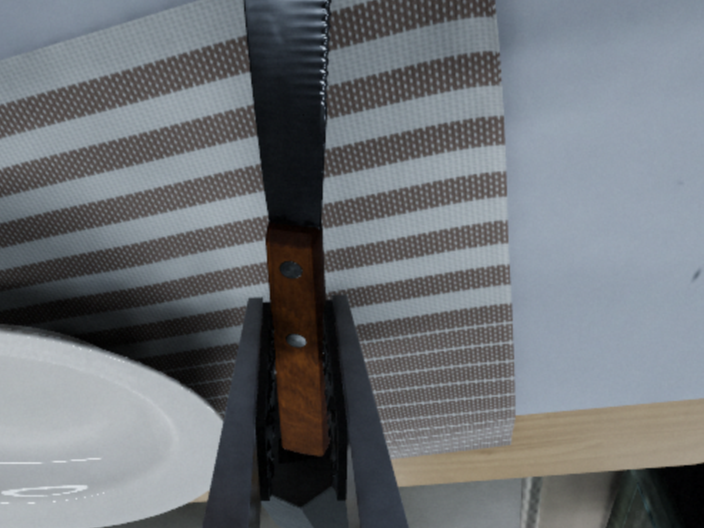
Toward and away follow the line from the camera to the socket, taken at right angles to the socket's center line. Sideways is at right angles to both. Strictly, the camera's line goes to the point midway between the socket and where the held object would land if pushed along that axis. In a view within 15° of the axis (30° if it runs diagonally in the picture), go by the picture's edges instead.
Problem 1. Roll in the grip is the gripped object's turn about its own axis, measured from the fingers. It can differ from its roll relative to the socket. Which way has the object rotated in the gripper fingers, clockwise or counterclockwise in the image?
Clockwise
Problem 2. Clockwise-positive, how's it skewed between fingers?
+13°
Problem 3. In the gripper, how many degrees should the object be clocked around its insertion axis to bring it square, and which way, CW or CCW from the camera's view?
13° CCW
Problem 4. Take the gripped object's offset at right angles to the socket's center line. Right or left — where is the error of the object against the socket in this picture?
Right
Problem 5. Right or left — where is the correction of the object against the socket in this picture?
Left
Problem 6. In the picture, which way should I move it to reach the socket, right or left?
left
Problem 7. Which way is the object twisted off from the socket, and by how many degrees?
Clockwise, 12°
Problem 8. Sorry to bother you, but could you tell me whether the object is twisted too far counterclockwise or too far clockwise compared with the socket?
Clockwise
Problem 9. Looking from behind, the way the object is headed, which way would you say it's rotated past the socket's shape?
Clockwise.
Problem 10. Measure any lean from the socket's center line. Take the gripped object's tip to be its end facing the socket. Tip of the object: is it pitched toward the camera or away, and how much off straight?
Away, 7°
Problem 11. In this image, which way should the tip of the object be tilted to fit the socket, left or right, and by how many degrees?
Right, 14 degrees
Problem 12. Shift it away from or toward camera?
Away
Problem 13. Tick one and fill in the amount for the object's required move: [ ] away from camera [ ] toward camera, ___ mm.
Away from camera, 3 mm
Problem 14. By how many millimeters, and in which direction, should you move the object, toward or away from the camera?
3 mm away from the camera
